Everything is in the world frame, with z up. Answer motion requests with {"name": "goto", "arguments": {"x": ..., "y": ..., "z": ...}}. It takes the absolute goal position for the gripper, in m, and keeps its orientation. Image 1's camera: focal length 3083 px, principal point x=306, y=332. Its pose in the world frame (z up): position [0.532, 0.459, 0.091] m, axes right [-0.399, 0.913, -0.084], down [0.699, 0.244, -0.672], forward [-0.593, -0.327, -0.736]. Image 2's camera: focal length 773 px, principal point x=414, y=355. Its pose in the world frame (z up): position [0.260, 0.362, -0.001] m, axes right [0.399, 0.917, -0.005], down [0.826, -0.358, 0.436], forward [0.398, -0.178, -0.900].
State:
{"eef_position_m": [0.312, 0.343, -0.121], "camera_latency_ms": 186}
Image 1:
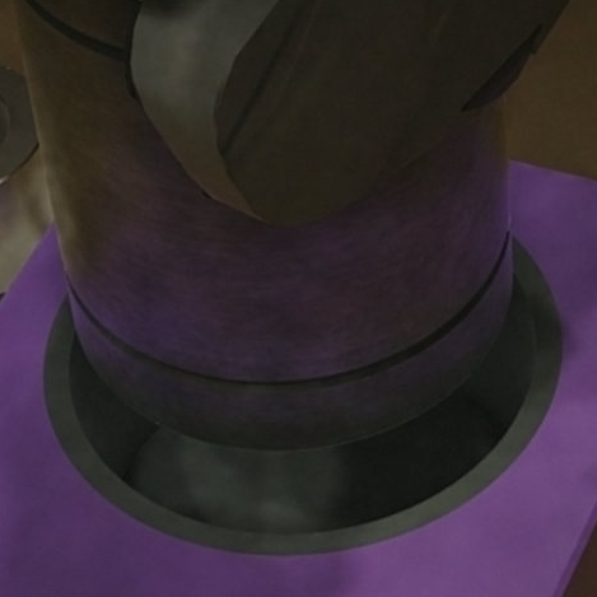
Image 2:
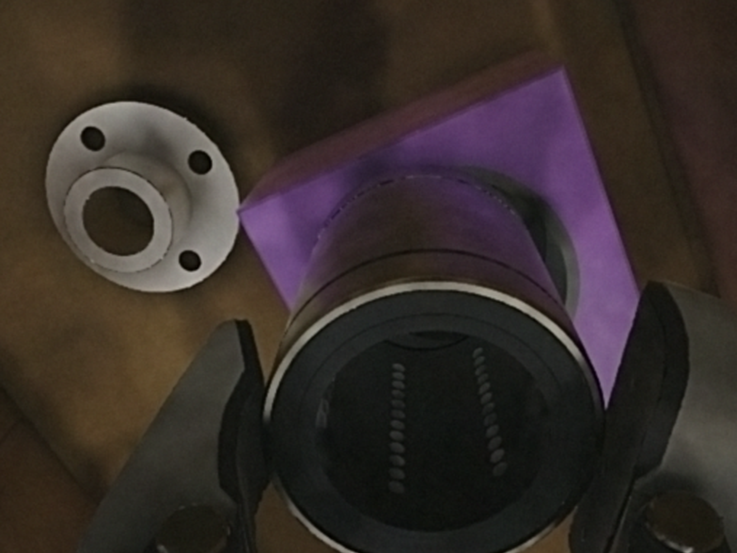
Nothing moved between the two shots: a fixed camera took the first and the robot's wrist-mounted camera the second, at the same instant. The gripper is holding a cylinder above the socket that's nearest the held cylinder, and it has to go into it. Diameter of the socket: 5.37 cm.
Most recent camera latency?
186 ms
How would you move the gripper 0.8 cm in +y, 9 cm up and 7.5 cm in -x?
{"name": "goto", "arguments": {"x": 0.237, "y": 0.351, "z": -0.031}}
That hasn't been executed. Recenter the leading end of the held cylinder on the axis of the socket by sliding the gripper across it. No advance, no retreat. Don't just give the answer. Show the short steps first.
Now at [0.312, 0.343, -0.121]
Move by [0.007, 0.004, 0.000]
x: 0.312 + 0.007 = 0.319
y: 0.343 + 0.004 = 0.347
z: -0.121 + 0.000 = -0.121
Answer: {"name": "goto", "arguments": {"x": 0.319, "y": 0.347, "z": -0.121}}
